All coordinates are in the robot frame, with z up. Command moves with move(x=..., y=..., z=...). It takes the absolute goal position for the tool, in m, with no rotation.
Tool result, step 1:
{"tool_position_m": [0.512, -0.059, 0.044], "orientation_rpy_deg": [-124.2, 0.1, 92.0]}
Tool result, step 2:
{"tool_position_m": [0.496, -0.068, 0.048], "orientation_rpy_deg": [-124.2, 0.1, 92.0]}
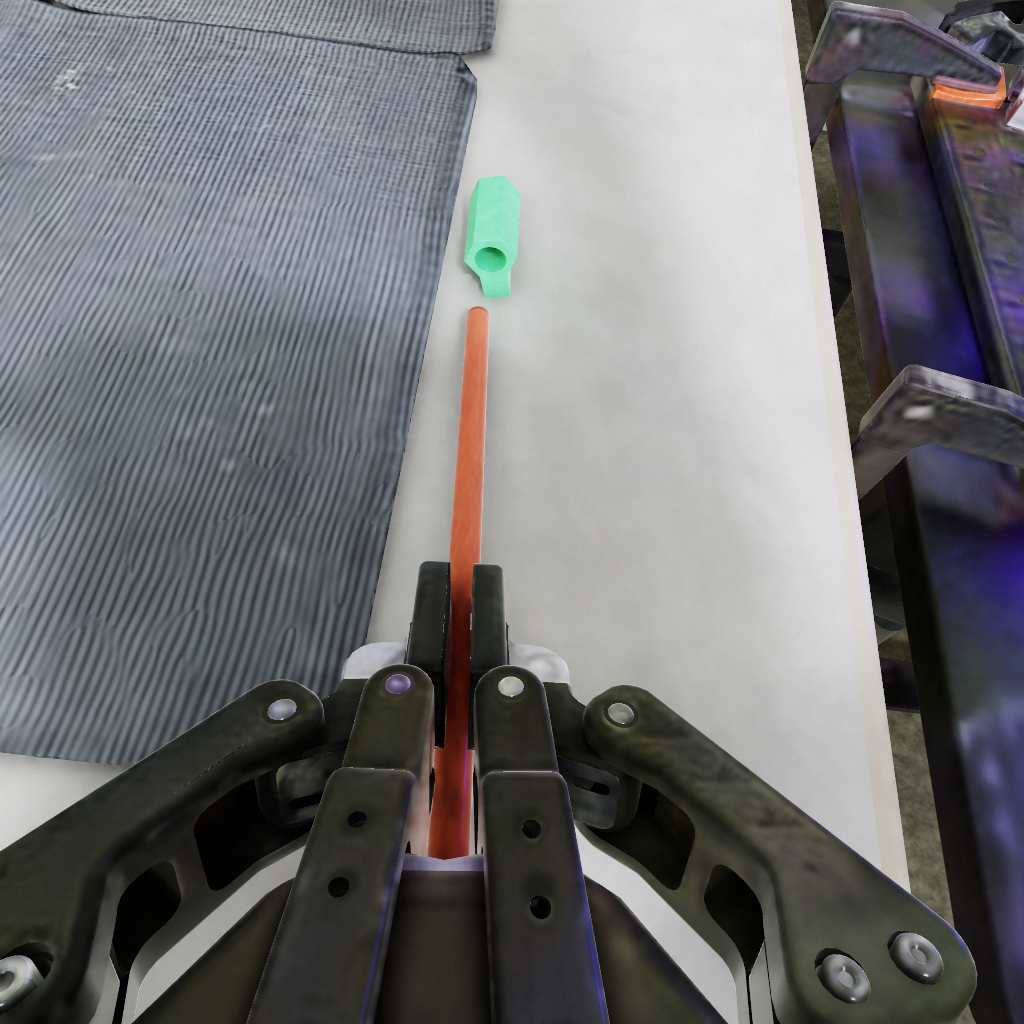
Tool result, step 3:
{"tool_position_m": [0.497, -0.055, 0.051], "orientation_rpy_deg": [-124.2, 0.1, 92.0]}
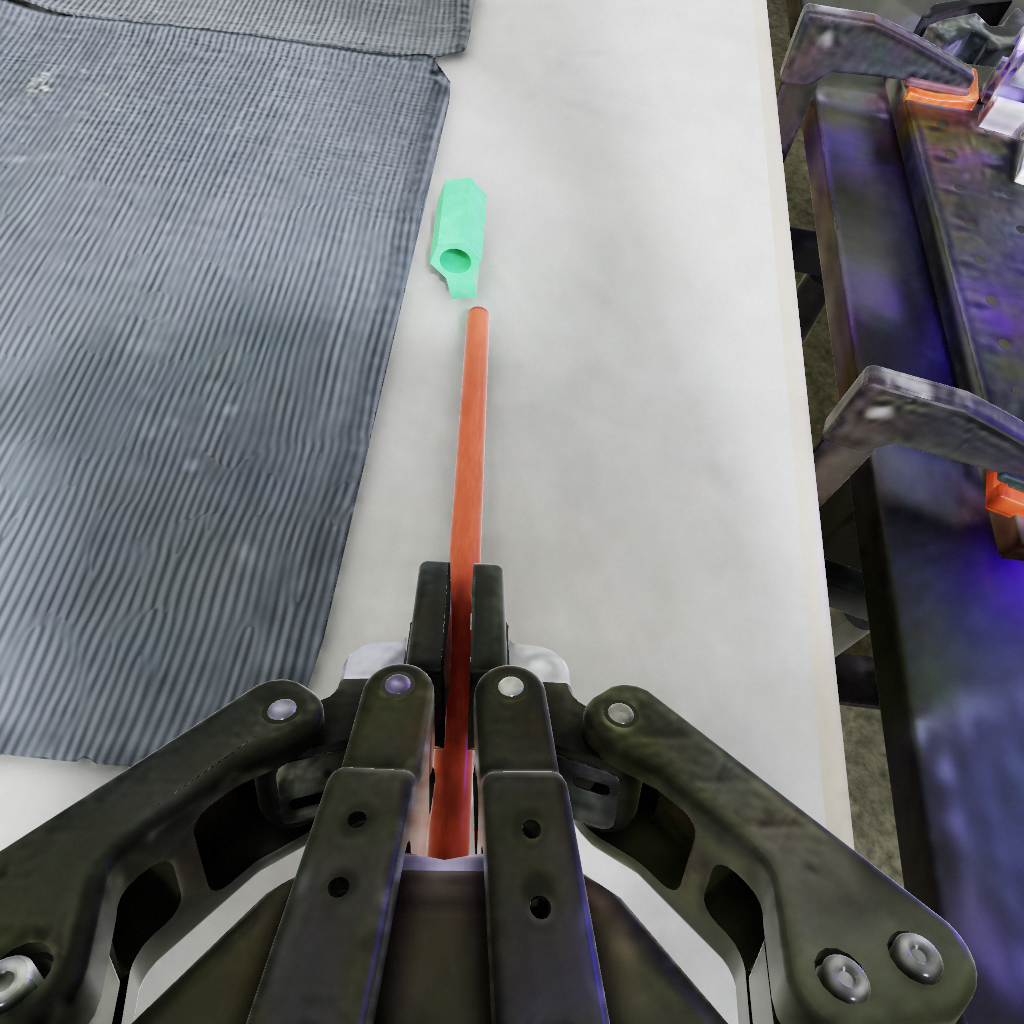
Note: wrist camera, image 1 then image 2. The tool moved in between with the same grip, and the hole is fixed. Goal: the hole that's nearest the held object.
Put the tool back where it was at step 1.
move(x=0.512, y=-0.059, z=0.044)
